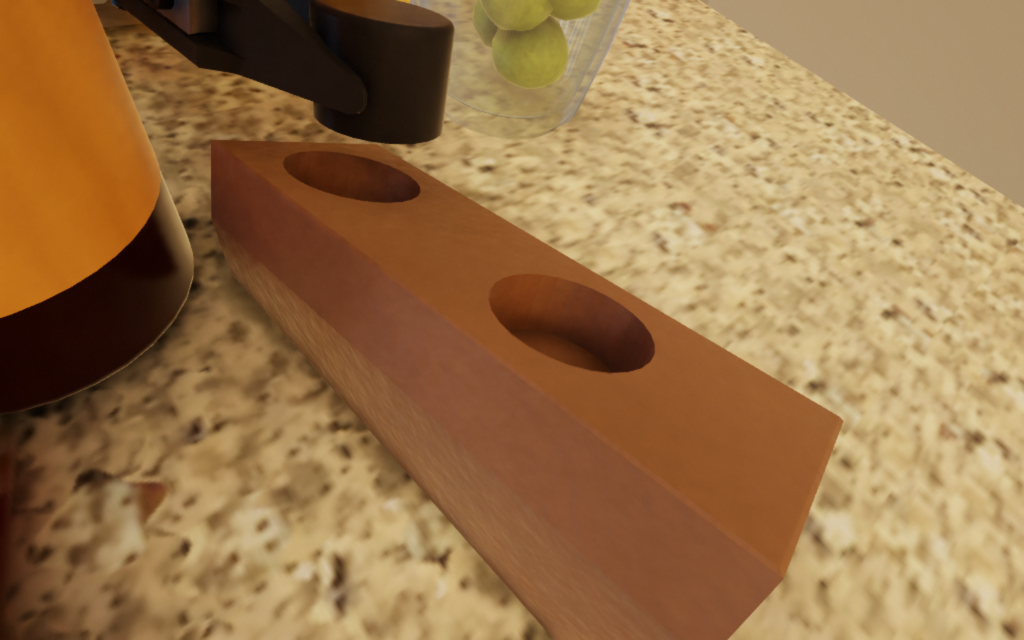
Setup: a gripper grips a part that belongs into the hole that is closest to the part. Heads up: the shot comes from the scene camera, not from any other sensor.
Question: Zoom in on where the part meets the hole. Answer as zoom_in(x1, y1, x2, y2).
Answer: zoom_in(200, 0, 530, 330)
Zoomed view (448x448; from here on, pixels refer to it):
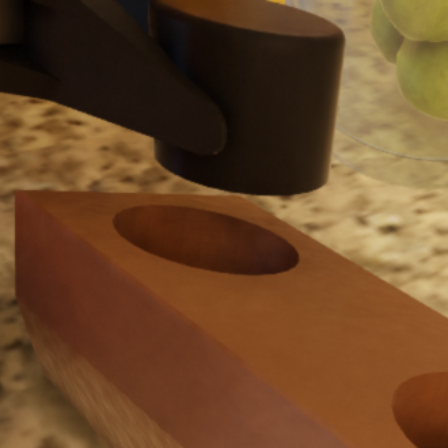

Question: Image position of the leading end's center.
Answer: (244, 161)

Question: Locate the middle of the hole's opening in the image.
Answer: (210, 237)

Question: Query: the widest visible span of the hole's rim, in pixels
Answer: 189 px

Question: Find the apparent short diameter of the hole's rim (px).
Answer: 58 px

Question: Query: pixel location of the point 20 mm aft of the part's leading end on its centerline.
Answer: (249, 39)

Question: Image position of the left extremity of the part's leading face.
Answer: (153, 148)

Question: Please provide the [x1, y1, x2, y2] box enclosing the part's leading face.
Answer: [153, 131, 329, 195]

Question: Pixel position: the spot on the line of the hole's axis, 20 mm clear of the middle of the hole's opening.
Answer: (225, 125)

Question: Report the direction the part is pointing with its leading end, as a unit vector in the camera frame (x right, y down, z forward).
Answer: [-0.20, 0.77, 0.61]

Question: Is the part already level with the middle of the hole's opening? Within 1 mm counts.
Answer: no

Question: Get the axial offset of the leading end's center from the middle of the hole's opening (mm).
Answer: 14.1 mm

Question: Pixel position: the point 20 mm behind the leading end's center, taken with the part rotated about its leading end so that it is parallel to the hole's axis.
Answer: (263, 40)

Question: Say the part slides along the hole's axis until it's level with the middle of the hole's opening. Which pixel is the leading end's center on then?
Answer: (232, 236)

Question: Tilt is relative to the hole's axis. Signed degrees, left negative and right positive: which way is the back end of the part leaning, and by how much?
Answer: -6°

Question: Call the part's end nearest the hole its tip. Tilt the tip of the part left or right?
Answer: Left

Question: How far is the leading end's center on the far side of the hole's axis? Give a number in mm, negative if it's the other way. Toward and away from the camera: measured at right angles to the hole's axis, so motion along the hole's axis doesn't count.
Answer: +3.5

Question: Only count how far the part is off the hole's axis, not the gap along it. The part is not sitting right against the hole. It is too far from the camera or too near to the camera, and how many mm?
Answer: Too far from the camera, by 3.5 mm.

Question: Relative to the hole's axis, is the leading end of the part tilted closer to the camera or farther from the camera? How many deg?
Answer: farther, 6 degrees

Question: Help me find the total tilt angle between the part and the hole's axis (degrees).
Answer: 9 degrees
